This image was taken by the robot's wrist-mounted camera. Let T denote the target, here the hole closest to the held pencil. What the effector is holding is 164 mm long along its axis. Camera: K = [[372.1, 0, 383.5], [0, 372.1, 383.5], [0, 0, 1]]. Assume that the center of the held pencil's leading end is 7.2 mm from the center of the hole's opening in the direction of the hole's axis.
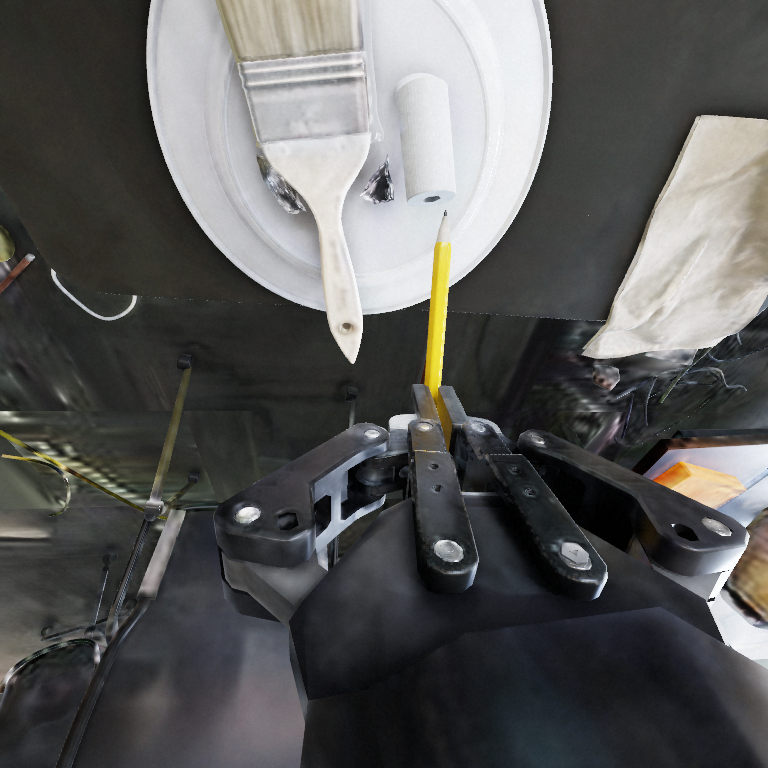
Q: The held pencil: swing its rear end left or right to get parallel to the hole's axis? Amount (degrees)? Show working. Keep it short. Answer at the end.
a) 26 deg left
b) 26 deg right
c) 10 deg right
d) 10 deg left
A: Leading end at (445, 209)
50 mm back along its center line: (436, 330)
If it were straight, that would be at (456, 329)
The difference has a component of 19.7 px left
At about 2.31 px/mm, that's 19.7 / 2.31 = 8.5 mm
Its rear end leans asin(8.5 / 50) = 10° that way, so its leading end points right
=> c

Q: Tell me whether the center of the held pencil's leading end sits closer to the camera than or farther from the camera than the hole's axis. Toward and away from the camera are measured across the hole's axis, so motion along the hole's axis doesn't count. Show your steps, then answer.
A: Leading end at (445, 209), hole at (431, 199)
Gap along the axis ≈ 7.2 mm
Pushed straight in, it lands at (444, 191)
Its miss has a component of 5.4 px closer to the camera
Scale that way ≈ 0.74 px/mm
Offset = 5.4 / 0.74 = 7.3 mm
=> Closer

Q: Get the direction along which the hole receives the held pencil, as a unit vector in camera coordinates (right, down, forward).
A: [-0.12, -0.98, -0.16]

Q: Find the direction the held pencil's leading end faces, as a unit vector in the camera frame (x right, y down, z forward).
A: [0.05, -0.98, -0.17]

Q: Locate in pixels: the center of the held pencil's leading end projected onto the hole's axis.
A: (432, 216)
